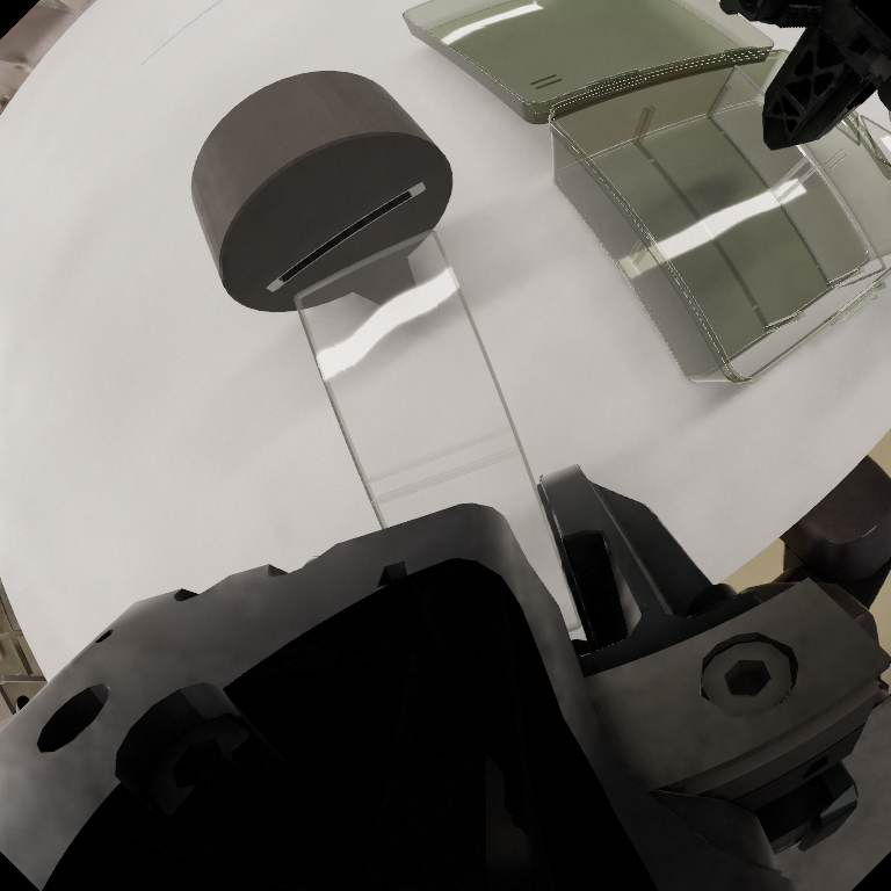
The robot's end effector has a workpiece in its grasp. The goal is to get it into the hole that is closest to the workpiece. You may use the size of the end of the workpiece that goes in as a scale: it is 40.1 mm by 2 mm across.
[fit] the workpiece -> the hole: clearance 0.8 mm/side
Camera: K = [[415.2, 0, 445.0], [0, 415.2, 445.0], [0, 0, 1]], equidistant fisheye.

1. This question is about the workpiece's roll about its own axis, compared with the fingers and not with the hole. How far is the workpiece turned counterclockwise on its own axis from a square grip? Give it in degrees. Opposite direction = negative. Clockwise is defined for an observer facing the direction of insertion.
1

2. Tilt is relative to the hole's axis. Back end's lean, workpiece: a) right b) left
b

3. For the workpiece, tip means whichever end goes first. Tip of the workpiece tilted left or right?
Right

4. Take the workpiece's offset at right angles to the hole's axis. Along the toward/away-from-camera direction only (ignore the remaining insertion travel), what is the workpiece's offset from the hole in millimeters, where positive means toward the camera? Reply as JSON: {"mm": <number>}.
{"mm": 1.7}

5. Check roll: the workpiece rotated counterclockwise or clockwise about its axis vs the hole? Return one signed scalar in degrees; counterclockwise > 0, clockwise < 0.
1

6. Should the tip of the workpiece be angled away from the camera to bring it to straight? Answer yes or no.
yes
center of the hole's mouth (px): (343, 235)
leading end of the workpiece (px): (361, 261)
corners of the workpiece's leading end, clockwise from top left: (293, 295), (433, 228), (434, 231), (297, 296)
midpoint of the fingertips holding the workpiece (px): (466, 522)
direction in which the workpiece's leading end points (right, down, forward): [-0.36, -0.93, -0.08]
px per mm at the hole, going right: 3.8
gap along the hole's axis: 11.1 mm
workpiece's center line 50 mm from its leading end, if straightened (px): (463, 434)
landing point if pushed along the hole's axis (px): (343, 231)
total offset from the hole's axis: 1.8 mm
